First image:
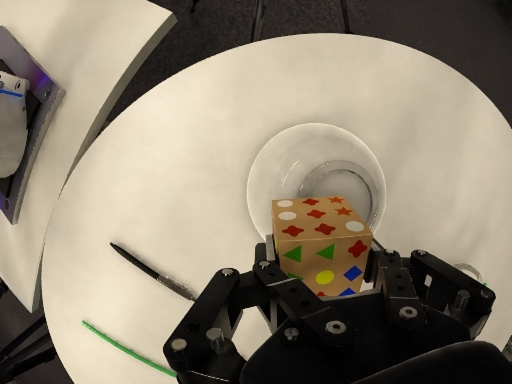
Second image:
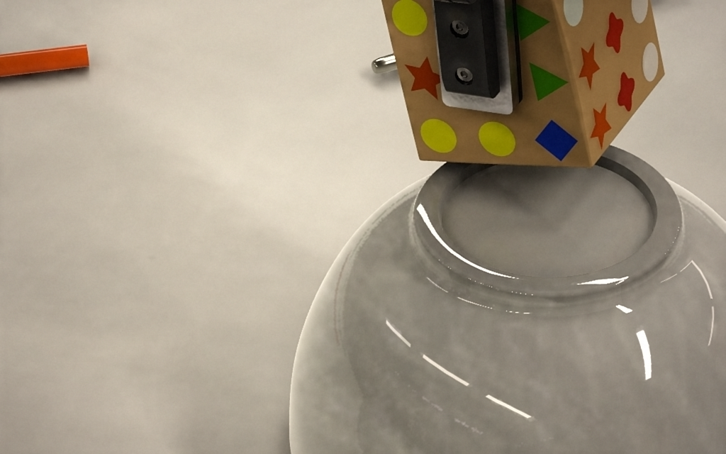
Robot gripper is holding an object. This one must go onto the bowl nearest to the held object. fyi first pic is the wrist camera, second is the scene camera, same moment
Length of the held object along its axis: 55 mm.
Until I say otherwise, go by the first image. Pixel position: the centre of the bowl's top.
(339, 205)
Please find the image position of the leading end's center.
(307, 229)
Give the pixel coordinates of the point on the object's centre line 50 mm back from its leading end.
(322, 272)
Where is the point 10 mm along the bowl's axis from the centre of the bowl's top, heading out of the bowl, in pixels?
(343, 208)
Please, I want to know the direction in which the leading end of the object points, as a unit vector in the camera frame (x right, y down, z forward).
[0.00, -0.38, 0.93]
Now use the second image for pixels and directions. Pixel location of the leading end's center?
(544, 119)
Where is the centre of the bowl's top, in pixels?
(547, 218)
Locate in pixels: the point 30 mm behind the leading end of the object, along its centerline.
(522, 25)
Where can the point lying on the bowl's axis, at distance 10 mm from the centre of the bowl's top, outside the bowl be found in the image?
(547, 189)
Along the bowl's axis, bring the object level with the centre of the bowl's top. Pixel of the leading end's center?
(544, 149)
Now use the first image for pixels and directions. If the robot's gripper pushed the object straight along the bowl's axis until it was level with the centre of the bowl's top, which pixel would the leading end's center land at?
(304, 225)
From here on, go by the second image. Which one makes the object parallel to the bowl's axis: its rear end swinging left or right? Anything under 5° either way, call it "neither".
Right
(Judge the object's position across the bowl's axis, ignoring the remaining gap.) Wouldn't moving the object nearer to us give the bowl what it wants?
Yes
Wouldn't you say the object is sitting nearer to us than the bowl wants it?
No
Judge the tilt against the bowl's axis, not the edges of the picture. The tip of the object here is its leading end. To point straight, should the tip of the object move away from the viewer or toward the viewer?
away
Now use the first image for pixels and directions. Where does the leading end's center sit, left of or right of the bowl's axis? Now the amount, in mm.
Left, 28.8 mm
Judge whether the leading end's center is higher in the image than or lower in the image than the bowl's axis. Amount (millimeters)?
Lower, 15.8 mm
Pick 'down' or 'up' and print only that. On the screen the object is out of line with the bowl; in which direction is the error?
down
